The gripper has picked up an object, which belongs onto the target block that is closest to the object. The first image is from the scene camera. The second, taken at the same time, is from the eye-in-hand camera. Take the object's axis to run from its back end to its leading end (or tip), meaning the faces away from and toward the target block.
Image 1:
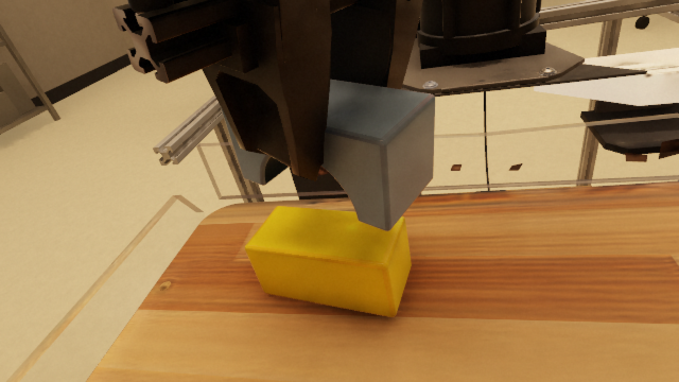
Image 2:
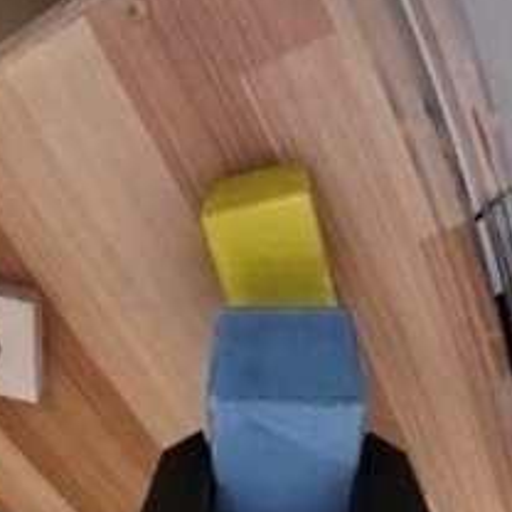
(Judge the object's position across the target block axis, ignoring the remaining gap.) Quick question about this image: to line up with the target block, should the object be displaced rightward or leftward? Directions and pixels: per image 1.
It should be displaced leftward.
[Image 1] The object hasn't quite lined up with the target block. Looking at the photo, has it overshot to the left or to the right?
It has overshot to the right.
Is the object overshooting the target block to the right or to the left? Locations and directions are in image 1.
right
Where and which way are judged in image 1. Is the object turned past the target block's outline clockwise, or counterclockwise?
clockwise
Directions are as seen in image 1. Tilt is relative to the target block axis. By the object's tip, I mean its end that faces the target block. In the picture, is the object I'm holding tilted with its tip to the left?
Yes
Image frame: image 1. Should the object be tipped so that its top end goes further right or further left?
left
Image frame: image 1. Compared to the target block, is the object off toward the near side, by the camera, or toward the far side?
Toward the near side, 9 mm.
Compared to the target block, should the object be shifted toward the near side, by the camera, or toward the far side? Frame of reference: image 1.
Toward the far side, 9 mm.
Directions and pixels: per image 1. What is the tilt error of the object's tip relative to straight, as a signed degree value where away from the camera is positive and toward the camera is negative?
+4°
